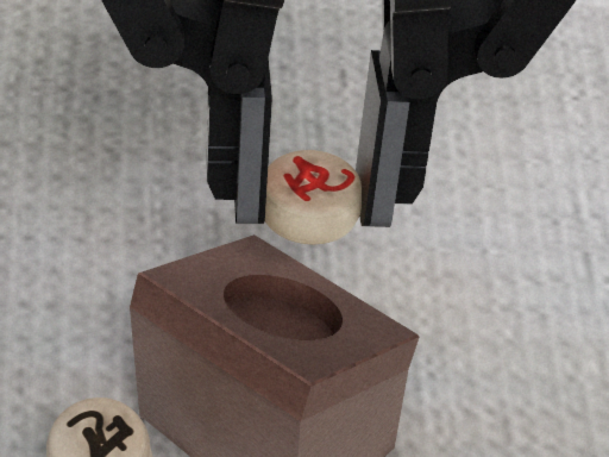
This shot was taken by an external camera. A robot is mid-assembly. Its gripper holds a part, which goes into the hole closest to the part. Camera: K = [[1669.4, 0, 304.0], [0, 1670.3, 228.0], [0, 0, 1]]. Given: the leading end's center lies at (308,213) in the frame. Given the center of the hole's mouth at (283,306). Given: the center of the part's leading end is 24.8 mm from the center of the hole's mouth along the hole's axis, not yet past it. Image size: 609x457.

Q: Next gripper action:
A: Swing the part's rear end 7.0° right and 18.1° farther from the camera, pivoting on its leading end. Shift the part 3 mm closer to the camera. Then guide it straight in.
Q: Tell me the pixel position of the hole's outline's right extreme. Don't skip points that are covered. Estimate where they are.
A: (342,323)
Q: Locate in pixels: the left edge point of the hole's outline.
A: (224,289)
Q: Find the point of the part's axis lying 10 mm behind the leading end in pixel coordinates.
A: (312,183)
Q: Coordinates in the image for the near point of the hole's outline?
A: (275,335)
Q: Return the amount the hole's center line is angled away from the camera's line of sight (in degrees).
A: 61.9°
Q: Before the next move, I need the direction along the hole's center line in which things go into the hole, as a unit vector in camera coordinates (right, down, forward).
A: [-0.25, 0.87, 0.43]
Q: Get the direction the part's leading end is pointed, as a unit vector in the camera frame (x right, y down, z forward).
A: [-0.08, 0.73, 0.68]
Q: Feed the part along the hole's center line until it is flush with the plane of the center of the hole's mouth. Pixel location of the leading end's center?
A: (283,300)
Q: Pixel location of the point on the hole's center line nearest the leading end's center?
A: (308,219)
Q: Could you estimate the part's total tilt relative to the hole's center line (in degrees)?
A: 19.4°
